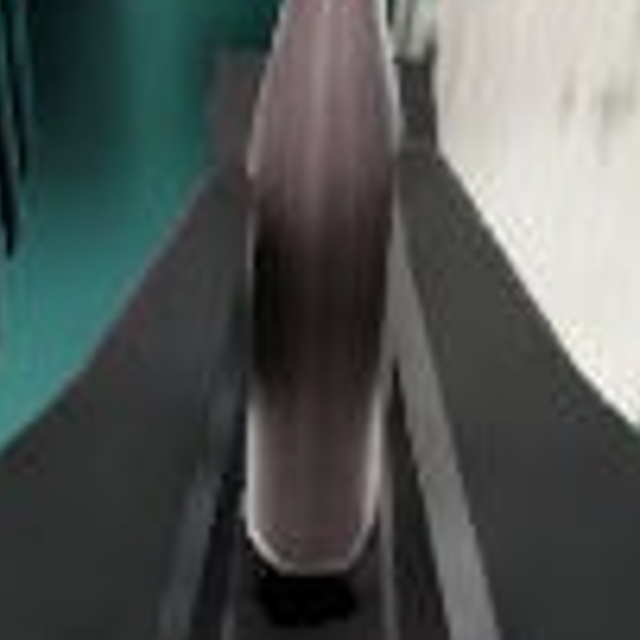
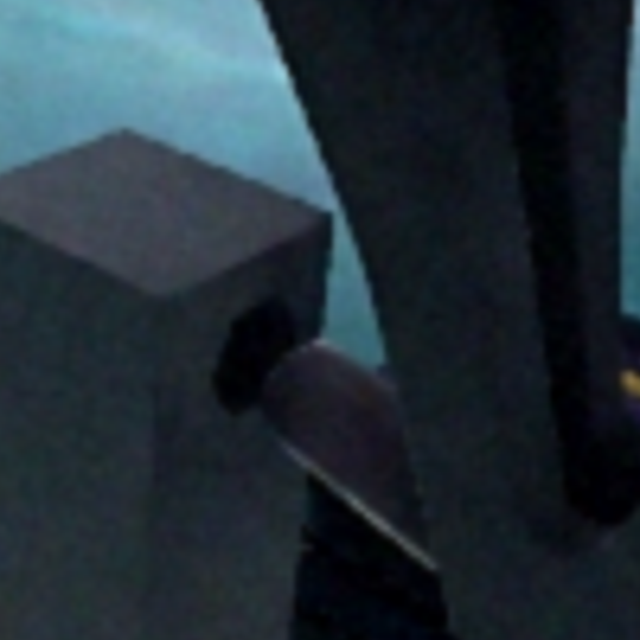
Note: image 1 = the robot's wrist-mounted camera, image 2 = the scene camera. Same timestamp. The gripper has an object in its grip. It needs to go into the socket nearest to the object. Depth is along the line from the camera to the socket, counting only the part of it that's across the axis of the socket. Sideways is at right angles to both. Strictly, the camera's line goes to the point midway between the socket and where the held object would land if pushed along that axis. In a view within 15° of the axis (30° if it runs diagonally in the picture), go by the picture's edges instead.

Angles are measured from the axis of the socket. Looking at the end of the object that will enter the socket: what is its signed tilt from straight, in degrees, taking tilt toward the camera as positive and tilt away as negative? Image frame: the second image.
8°
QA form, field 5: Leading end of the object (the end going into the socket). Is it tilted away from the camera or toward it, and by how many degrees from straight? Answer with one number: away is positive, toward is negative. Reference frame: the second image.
-8°
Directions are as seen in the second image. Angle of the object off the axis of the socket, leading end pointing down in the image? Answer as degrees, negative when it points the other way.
-11
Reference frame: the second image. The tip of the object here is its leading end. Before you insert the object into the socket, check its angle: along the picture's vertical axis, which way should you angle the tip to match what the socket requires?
Down
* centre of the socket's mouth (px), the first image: (306, 567)
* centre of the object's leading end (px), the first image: (308, 543)
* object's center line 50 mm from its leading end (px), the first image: (334, 6)
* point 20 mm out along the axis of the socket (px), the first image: (314, 440)
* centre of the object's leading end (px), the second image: (284, 375)
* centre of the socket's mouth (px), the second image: (254, 355)
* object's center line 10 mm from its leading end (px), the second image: (373, 445)
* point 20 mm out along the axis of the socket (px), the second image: (446, 451)
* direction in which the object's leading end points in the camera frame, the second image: [-0.68, -0.51, 0.52]
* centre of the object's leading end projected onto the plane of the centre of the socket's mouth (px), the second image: (254, 360)
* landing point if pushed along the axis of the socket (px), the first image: (307, 563)
